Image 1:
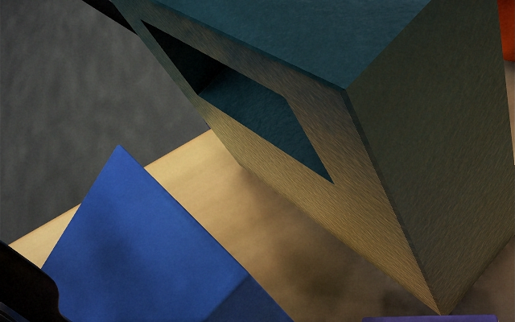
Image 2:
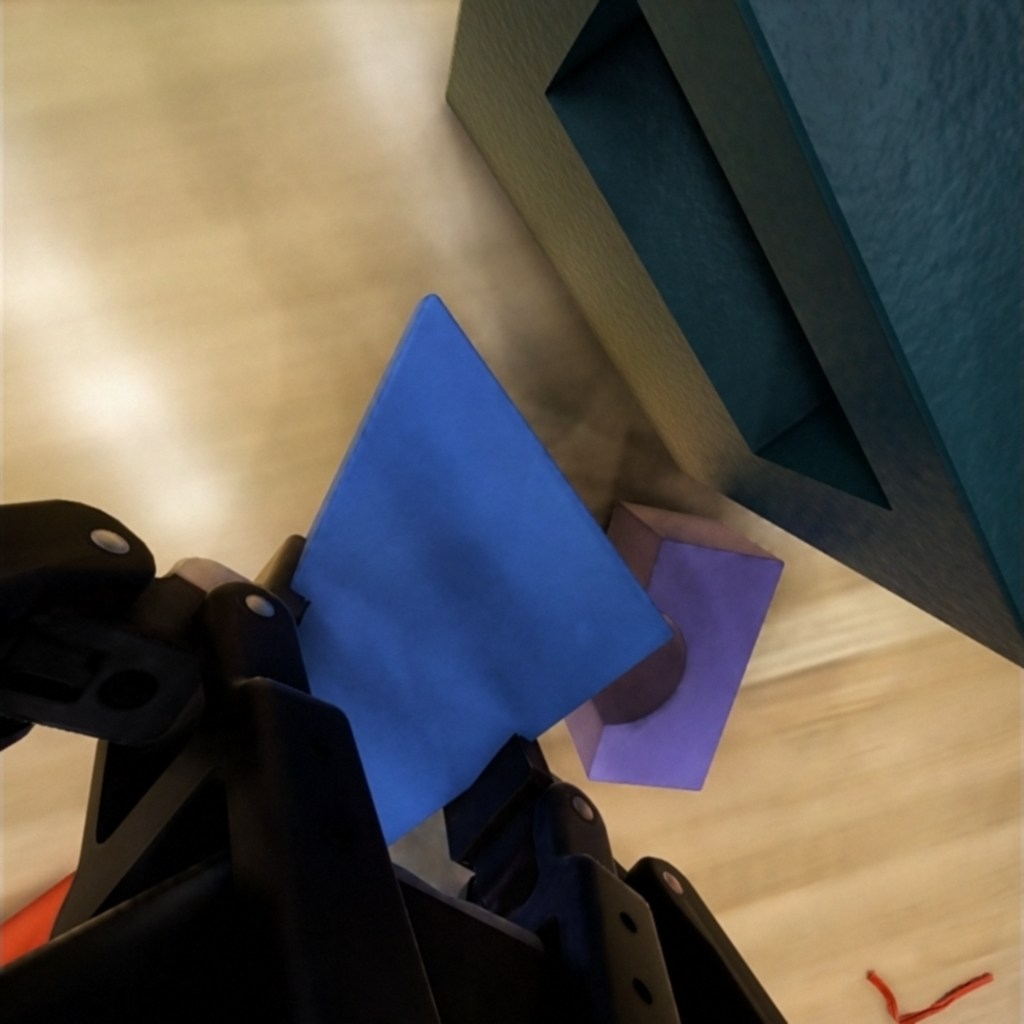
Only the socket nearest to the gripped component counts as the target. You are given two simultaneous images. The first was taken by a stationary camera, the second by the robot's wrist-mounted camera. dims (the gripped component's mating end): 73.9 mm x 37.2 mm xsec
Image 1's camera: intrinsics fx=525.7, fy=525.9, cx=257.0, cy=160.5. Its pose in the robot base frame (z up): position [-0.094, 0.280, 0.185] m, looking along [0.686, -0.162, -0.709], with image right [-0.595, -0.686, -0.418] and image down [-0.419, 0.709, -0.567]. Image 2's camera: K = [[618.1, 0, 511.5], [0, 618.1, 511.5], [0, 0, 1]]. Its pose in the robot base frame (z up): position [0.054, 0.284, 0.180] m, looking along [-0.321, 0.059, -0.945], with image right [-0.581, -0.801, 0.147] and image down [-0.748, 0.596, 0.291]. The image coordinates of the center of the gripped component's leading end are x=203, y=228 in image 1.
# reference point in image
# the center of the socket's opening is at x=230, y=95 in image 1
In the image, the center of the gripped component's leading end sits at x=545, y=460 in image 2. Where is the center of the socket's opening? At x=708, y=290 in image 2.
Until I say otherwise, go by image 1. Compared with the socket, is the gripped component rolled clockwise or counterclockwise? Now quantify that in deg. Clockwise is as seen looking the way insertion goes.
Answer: 0.7° clockwise

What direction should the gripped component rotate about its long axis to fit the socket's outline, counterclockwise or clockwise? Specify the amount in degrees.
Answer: 0.7° counterclockwise

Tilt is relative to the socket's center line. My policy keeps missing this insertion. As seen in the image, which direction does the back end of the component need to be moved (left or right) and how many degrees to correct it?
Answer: Right, 1.7 degrees

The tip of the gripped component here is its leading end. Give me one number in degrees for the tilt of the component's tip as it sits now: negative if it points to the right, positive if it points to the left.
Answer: -1.7°

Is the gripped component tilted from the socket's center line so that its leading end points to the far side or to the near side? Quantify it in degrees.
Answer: 0.7° to the far side

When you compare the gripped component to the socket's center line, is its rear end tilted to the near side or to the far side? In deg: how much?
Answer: 0.7° to the near side

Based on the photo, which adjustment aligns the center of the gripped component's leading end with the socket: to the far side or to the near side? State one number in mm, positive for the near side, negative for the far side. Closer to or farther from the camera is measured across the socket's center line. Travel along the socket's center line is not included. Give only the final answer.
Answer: +5

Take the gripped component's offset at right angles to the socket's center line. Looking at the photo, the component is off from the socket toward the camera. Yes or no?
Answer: No
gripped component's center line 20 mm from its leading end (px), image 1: x=155, y=275
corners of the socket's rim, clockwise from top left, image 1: x=138, y=18, x=284, y=96, x=335, y=185, x=197, y=95
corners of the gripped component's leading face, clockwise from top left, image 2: x=422, y=297, x=435, y=289, x=677, y=636, x=610, y=562
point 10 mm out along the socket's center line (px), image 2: x=655, y=330
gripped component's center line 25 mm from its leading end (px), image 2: x=441, y=537
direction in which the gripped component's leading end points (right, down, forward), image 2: [0.80, -0.60, -0.03]
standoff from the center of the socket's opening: 35 mm
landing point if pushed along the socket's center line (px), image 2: x=692, y=350
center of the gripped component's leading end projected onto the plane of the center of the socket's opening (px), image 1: x=279, y=149

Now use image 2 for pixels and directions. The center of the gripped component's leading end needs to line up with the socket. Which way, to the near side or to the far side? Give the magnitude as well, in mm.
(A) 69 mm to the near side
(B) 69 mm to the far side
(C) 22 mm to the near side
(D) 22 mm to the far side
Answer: C

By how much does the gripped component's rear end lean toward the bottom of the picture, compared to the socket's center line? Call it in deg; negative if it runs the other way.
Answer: -0.2

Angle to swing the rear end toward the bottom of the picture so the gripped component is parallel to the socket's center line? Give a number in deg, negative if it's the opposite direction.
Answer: +0.2
